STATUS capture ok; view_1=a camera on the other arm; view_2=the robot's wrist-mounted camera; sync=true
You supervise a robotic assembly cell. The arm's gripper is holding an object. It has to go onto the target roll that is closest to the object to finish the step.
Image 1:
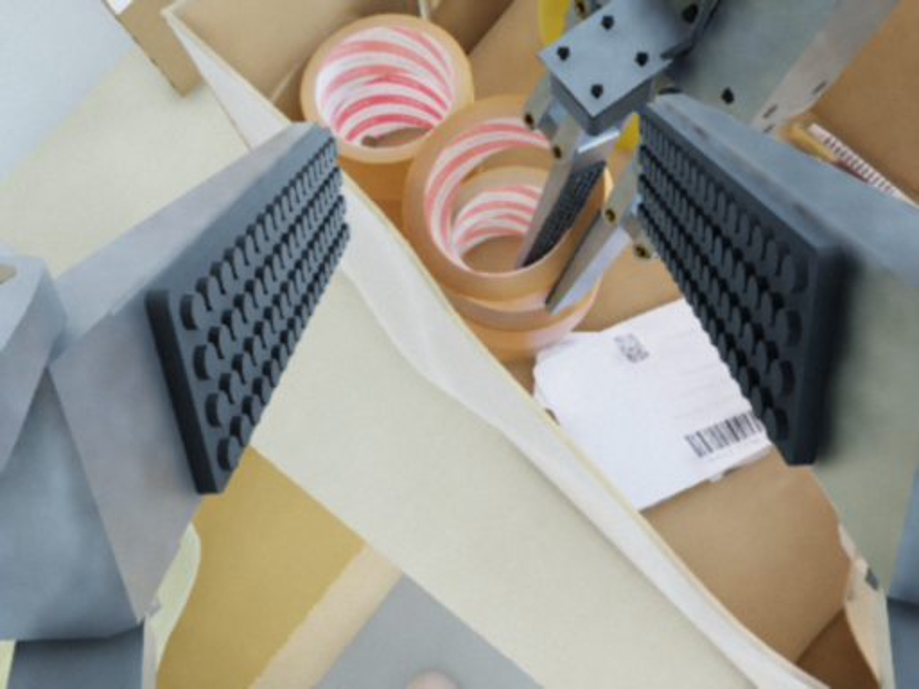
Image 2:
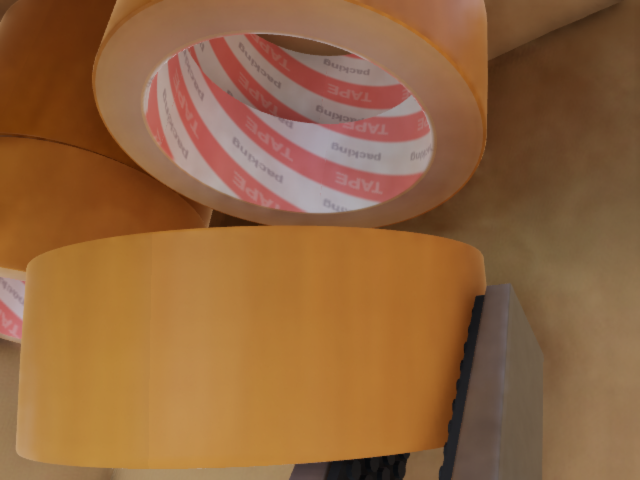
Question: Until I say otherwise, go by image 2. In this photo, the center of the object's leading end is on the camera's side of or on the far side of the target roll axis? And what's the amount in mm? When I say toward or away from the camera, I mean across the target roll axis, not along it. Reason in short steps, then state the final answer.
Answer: Image 2: leading end at (263, 272), target roll at (288, 141)
Image 1: leading end at (518, 215), target roll at (515, 245)
Let g be the gap along the axis, d the offset away from image 2's camera, and s the offset to the right in image 2
s ≈ -0.2 mm
In image 2 it looks 30.9 mm out along the axis: 0.82 g + 0.58 d = 30.9
In image 1 it looks 1.5 mm across the axis (right is positive): -0.99 d - 0.12 s = 1.5
Solving: g = 38.7 mm, d = -1.5 mm
So: Camera's side, 1.5 mm
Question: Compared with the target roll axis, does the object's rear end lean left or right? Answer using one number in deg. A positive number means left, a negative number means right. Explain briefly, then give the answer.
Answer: Leading end at (263, 272)
30 mm back along its center line: (265, 405)
If it were straight, that would be at (239, 401)
The difference has a component of 27.1 px right
At about 4.59 px/mm, that's 27.1 / 4.59 = 5.9 mm
Its rear end leans asin(5.9 / 30) = 11° that way, so its leading end points left
So: -11
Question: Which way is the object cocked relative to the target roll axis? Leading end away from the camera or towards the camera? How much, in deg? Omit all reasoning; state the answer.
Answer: Towards, 14°
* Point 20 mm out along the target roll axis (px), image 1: (515, 231)
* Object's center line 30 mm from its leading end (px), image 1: (502, 199)
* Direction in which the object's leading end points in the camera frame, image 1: [0.32, 0.10, 0.94]
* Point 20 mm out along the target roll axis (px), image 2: (276, 206)
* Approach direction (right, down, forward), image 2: [0.13, -0.89, 0.45]
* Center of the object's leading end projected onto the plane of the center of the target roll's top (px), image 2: (287, 138)
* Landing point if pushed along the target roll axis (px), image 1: (518, 245)
